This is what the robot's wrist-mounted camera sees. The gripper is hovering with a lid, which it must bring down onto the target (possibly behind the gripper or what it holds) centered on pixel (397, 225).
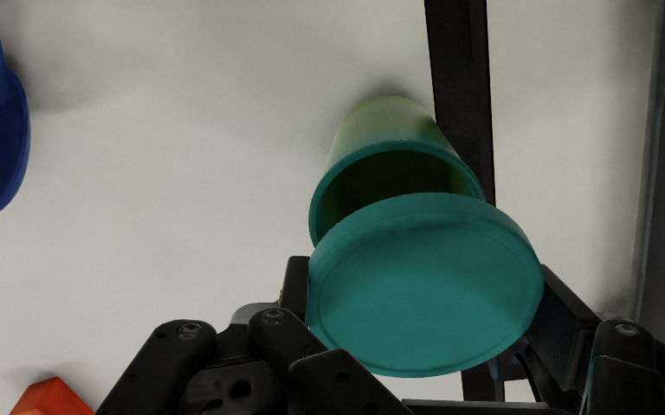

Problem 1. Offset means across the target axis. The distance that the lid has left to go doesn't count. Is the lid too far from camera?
Yes

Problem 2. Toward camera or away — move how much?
3 mm toward the camera.

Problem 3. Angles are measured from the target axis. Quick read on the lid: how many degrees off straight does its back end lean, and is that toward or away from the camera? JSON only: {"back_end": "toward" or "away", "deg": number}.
{"back_end": "away", "deg": 6}

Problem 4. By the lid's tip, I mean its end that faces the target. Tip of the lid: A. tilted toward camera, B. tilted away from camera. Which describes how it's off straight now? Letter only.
A

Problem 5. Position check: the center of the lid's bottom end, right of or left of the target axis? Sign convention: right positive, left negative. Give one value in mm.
4
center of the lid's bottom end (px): (417, 284)
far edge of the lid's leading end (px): (427, 354)
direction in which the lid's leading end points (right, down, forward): [0.00, -0.60, 0.80]
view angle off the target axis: 33°
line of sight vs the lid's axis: 46°
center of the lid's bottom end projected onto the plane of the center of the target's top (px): (408, 229)
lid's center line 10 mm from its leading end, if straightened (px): (421, 306)
